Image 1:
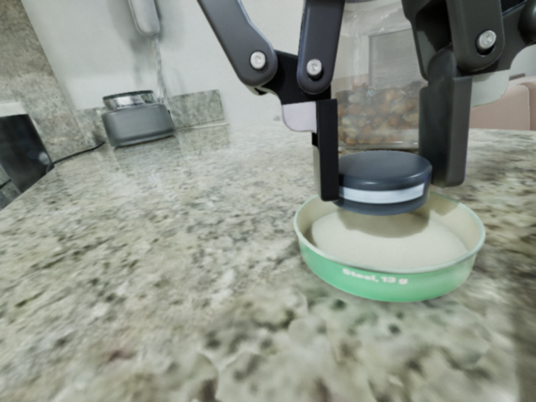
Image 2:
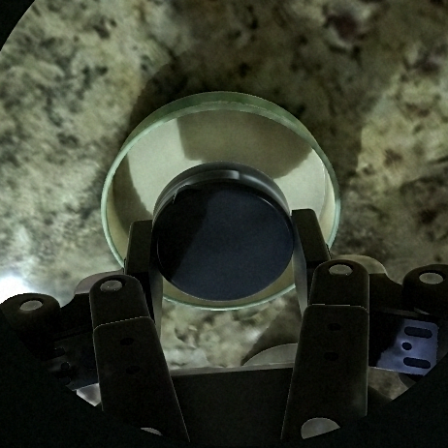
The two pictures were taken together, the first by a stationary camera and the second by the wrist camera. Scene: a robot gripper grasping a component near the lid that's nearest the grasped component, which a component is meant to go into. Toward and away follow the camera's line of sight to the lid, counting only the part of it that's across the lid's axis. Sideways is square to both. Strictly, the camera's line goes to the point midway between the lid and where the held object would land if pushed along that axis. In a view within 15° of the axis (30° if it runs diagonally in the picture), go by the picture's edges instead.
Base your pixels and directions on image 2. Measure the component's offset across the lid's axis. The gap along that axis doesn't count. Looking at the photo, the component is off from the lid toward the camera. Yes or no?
Yes
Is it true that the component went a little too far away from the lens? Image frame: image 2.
No
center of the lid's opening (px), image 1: (376,214)
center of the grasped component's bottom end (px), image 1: (374,193)
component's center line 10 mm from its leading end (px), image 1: (375,172)
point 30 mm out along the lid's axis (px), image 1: (378,147)
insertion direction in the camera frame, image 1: [0.15, 0.90, 0.41]
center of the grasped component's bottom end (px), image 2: (221,221)
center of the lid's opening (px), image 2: (220,217)
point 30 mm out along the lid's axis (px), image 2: (222,274)
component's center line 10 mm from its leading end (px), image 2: (222,240)
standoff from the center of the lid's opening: 8.4 mm
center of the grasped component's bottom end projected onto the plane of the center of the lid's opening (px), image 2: (220,207)
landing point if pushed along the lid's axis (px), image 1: (374,210)
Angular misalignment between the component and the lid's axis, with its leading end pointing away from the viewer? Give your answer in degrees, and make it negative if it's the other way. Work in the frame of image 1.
1
